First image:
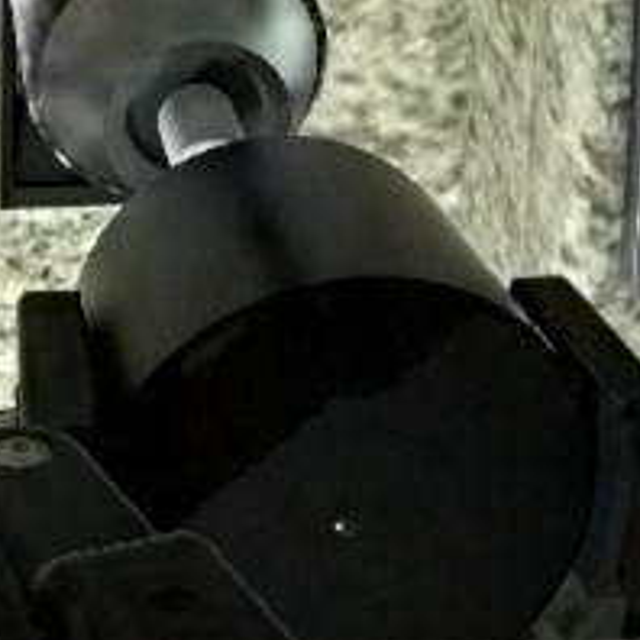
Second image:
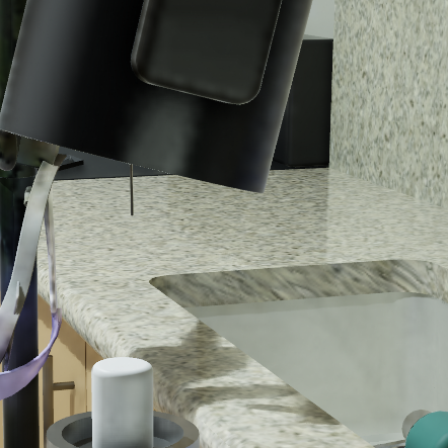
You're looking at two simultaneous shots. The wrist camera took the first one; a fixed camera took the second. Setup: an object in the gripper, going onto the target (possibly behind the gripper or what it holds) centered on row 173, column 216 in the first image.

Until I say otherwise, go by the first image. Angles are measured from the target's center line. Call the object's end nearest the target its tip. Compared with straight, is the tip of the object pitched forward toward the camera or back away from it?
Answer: The tip is pitched back away from the camera.

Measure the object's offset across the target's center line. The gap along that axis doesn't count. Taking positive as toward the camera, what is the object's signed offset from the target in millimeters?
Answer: +2 mm
